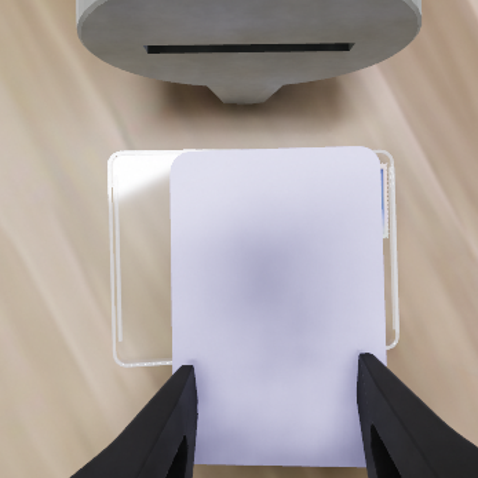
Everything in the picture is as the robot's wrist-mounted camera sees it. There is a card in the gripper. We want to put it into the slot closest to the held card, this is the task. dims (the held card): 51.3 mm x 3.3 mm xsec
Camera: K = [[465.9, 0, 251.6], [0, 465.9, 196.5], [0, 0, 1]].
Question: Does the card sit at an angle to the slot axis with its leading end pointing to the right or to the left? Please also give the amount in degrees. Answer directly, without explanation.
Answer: 0°

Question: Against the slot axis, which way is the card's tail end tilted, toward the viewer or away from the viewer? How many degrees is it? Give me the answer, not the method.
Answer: 2° toward

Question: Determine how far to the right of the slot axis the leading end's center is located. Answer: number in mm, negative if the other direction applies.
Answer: +5.3

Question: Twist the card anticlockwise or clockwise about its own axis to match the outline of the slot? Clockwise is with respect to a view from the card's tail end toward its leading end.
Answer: Clockwise

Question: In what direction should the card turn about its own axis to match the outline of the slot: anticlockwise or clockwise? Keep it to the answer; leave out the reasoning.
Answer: Clockwise

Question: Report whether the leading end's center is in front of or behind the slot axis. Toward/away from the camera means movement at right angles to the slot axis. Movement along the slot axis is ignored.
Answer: In front

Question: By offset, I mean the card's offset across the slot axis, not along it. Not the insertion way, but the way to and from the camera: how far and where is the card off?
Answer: 7.1 mm too close to the camera
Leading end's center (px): [273, 149]
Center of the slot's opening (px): [249, 48]
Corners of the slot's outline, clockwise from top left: [143, 45], [355, 42], [349, 51], [147, 53]
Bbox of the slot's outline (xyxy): [143, 42, 355, 53]
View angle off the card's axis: 82°
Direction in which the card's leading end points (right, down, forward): [-0.02, -1.00, 0.04]
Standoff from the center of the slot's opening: 27.6 mm
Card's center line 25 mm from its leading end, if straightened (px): [275, 250]
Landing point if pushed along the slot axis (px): [270, 38]
